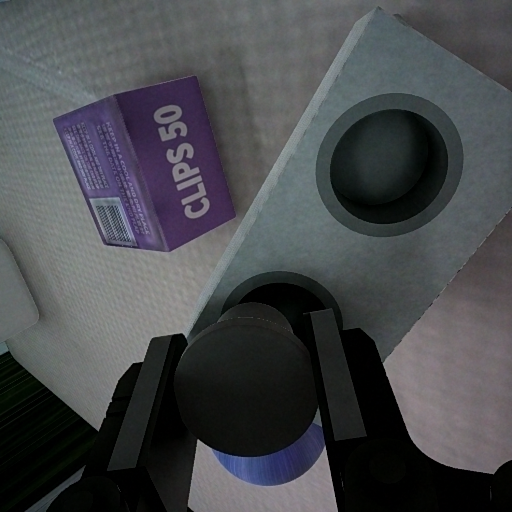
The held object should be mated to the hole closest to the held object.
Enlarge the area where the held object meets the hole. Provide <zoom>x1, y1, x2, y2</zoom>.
<zoom>120, 190, 400, 470</zoom>
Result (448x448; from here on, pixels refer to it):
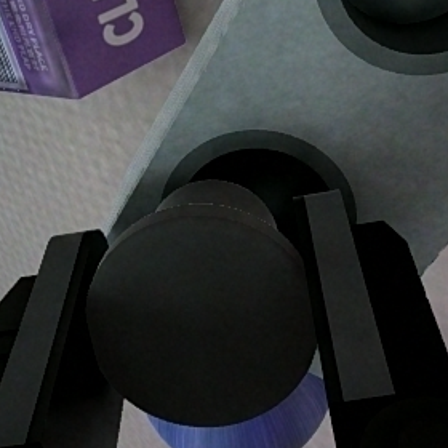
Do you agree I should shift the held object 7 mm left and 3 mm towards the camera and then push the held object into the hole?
No. That move goes the wrong way. Swing the held object's back end 8° away from the camera, pivoting on its leading end. Move the held object 7 mm right and 3 mm towards the camera. Then push it straight in.
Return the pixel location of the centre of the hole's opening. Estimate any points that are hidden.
[257, 219]
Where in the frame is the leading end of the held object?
[213, 238]
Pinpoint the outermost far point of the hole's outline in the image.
[249, 283]
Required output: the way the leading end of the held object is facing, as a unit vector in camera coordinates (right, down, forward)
[0.06, -0.25, 0.97]
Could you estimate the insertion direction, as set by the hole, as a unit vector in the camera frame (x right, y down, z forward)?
[0.08, -0.38, 0.92]
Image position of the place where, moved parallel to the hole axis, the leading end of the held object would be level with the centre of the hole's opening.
[214, 231]
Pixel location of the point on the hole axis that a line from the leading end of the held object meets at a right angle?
[256, 225]
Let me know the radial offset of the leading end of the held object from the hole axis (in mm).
8
